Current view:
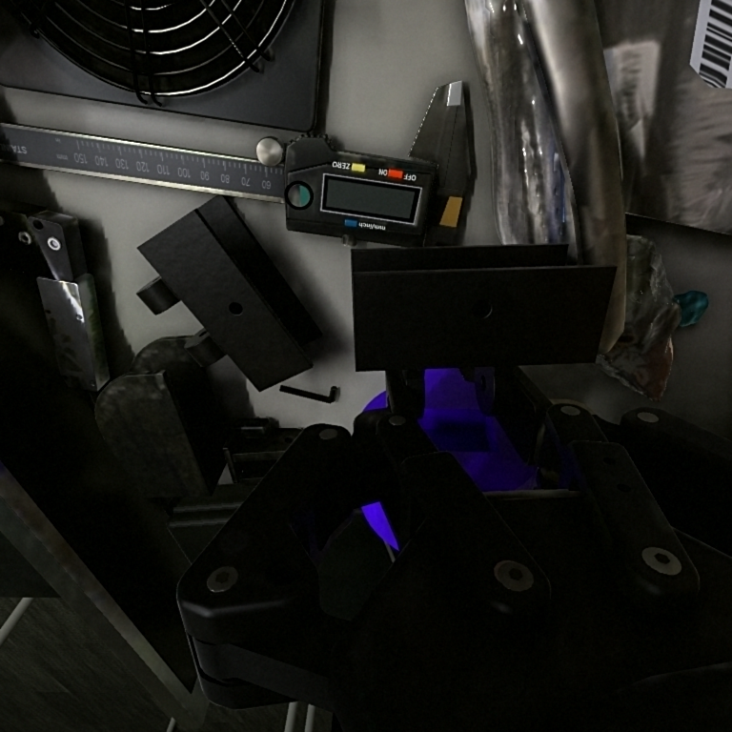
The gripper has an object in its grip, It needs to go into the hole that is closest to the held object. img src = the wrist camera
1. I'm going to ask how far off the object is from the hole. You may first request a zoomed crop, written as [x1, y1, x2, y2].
[310, 180, 650, 520]
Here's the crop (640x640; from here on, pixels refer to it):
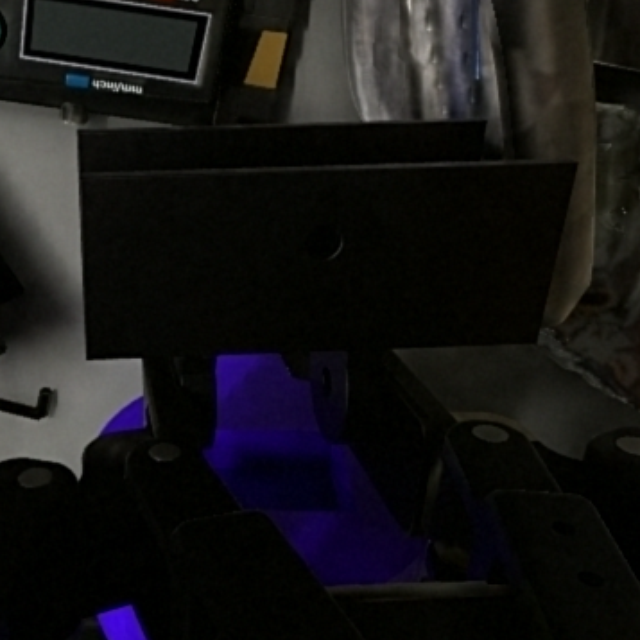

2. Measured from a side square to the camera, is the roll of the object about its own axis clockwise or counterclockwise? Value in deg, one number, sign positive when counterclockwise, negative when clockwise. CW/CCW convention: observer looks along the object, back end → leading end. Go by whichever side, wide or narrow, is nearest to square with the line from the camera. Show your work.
Across its leading end, its midline runs from (172, 440) to (353, 433)
Square to the camera, that would run from (172, 428) to (357, 446)
So it's rolled about 14° counterclockwise
So: 14

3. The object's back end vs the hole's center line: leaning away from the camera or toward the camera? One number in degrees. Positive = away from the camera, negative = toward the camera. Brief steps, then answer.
If it were straight, the object would be seen about 51° from end-on
It's seen about 58° from end-on
Its back end leans 58 - 51 = 7° away from the camera, so its leading end points toward the camera
So: 7

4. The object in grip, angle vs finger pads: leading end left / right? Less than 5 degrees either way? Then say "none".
none

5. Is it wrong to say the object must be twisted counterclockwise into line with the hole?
Yes

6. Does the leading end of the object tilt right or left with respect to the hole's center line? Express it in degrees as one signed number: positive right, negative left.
1

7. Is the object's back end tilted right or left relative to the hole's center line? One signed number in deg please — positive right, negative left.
-1

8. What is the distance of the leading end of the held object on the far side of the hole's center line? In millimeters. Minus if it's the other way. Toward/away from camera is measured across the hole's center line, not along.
-8.4

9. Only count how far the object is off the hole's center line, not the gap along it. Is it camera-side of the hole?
Yes.

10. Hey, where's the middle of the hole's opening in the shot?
(257, 467)

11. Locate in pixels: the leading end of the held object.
(263, 437)

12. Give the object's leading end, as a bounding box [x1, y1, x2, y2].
[169, 418, 362, 457]

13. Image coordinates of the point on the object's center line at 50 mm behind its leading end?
(282, 190)

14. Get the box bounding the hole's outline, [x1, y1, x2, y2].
[170, 428, 357, 511]

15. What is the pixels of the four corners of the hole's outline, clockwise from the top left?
(170, 428), (335, 431), (357, 511), (170, 507)

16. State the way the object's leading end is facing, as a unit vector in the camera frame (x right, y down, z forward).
[0.02, 0.89, 0.45]

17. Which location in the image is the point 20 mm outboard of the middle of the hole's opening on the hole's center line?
(264, 392)

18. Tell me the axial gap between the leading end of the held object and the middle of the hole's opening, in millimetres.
15.2 mm

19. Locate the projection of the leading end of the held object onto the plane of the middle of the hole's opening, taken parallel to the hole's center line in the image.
(257, 494)
